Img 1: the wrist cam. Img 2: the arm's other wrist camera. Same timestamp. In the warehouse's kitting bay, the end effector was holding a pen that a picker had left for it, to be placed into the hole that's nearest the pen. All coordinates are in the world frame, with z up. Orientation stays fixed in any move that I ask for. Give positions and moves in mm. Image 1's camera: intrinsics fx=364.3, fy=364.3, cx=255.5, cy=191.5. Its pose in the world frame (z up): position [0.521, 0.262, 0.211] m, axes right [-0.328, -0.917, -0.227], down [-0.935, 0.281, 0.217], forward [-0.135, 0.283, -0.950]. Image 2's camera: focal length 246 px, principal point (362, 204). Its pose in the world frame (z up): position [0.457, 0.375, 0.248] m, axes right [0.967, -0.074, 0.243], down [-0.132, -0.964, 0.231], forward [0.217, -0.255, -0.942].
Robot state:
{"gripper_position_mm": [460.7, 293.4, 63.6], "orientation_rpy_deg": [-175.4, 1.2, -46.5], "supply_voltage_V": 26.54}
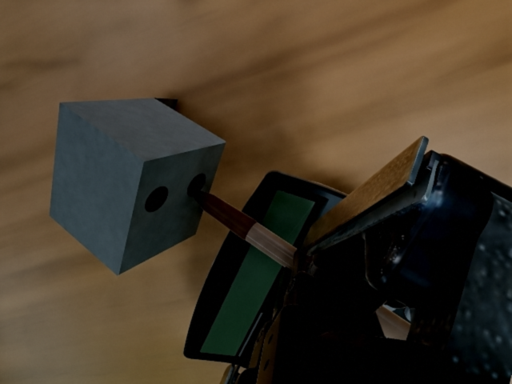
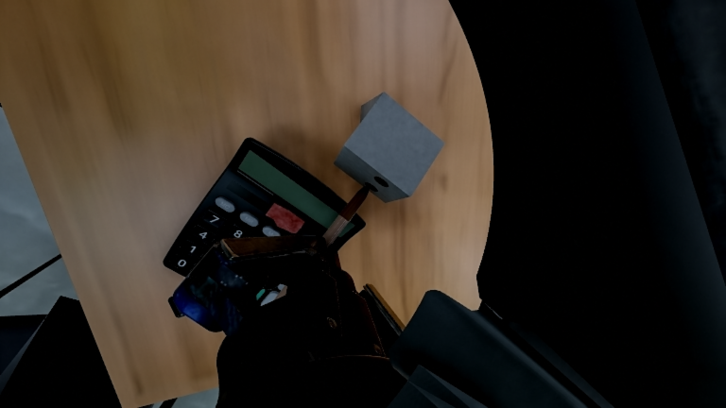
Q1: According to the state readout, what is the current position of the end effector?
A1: [460.7, 293.4, 63.6]
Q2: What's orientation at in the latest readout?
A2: [-175.4, 1.2, -46.5]
